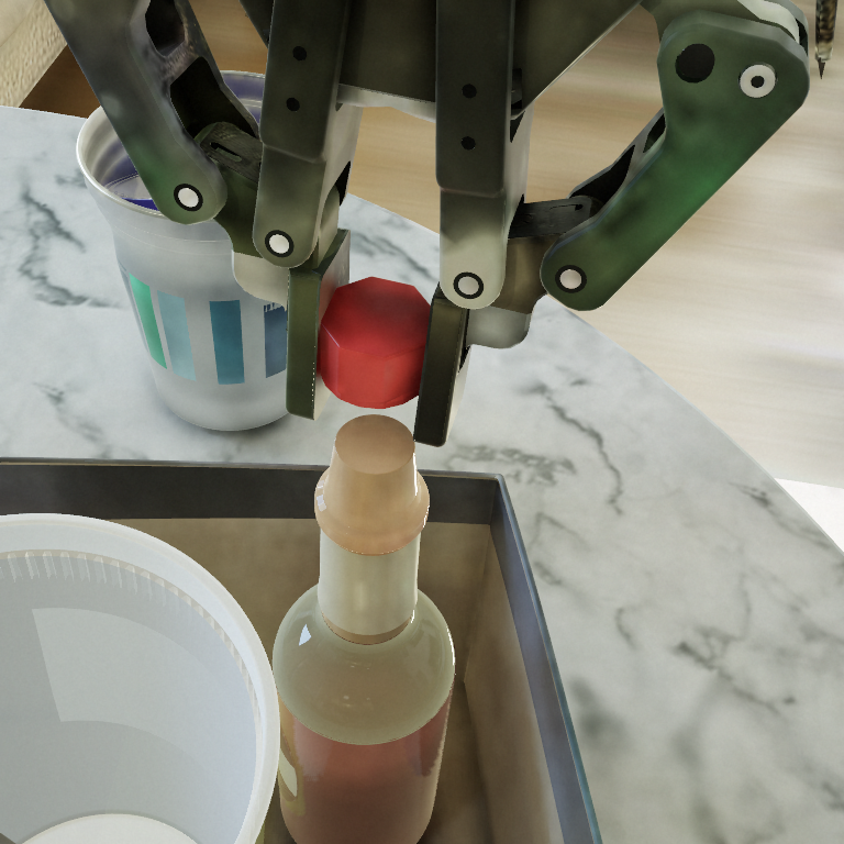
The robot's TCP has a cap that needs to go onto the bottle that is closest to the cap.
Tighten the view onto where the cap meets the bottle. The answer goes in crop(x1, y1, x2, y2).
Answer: crop(270, 270, 510, 510)
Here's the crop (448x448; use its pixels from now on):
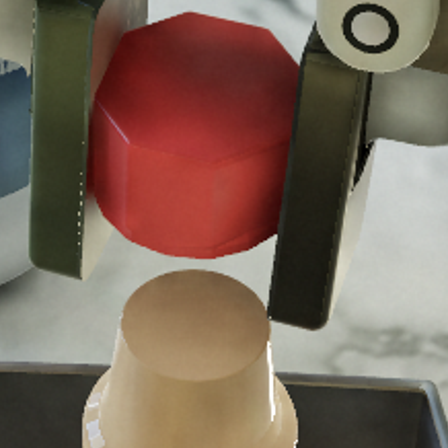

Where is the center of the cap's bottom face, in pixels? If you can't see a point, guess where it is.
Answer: [196, 181]

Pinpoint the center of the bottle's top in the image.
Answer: [195, 323]

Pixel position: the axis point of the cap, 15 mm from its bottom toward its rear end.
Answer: [201, 84]

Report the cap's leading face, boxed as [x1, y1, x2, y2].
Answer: [92, 109, 299, 258]

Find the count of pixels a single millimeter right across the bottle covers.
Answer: 8.6

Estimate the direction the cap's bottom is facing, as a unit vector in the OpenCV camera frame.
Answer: [-0.07, 0.67, 0.74]

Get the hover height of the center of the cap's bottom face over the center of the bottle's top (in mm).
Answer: 15.6 mm

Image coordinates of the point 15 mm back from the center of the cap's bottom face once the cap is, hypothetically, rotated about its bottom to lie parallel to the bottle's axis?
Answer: [201, 82]

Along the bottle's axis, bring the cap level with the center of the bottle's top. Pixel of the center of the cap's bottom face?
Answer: [191, 275]

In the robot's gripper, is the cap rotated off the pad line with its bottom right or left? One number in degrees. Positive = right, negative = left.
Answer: 0

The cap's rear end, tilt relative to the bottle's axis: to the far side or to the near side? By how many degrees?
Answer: Near side, 1°

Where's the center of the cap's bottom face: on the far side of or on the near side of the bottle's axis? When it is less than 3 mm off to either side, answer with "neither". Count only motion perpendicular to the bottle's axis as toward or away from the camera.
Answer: Far side
